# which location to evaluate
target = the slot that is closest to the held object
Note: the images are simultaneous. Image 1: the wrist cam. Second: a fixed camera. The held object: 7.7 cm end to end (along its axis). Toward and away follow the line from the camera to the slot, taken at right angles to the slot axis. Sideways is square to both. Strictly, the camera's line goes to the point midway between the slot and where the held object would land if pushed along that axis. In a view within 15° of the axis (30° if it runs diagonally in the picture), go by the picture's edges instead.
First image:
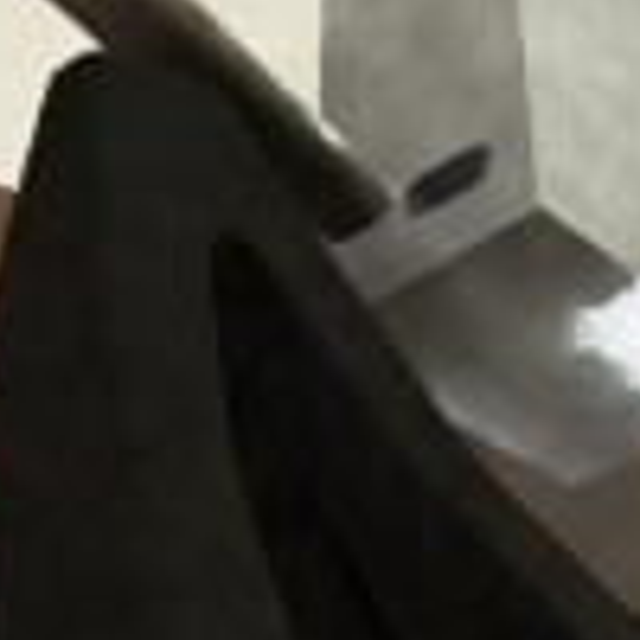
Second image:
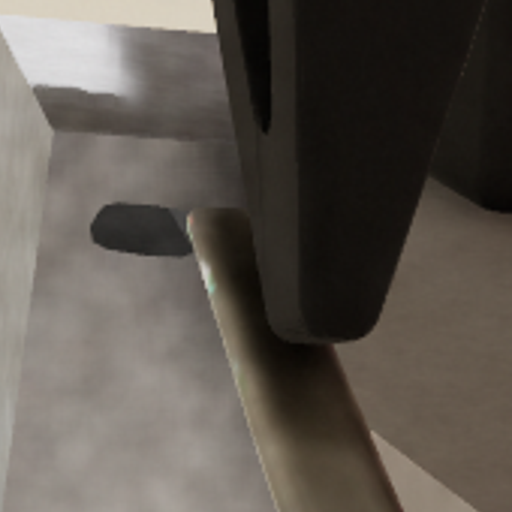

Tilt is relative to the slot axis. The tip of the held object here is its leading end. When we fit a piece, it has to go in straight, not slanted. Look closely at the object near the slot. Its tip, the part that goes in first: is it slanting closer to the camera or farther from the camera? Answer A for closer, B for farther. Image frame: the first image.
A
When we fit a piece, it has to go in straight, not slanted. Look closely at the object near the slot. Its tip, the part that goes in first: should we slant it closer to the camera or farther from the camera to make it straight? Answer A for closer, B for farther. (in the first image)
B
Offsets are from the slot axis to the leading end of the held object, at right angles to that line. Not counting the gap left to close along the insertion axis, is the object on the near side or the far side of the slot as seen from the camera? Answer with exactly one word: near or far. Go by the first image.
far
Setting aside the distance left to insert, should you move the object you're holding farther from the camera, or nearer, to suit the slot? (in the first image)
Nearer
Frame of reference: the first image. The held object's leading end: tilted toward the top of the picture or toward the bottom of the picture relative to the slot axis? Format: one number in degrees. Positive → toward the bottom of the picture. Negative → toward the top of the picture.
6
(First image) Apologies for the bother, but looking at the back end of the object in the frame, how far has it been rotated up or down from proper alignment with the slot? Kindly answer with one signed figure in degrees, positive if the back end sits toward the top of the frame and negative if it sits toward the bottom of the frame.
+6°
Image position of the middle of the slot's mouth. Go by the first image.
(447, 180)
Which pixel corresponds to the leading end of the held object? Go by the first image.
(372, 226)
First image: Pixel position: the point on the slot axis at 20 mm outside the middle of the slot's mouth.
(261, 50)
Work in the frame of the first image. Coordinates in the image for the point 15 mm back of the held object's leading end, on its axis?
(231, 106)
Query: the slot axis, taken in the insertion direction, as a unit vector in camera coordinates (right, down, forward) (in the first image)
[0.71, 0.55, 0.44]
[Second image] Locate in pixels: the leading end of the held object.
(230, 216)
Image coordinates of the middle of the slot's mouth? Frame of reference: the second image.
(146, 230)
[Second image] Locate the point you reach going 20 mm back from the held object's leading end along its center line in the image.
(293, 367)
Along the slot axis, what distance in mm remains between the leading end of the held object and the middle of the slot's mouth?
2 mm
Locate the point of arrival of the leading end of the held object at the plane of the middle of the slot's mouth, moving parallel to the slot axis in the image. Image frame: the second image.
(225, 207)
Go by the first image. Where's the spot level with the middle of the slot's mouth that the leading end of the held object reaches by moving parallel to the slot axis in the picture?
(391, 238)
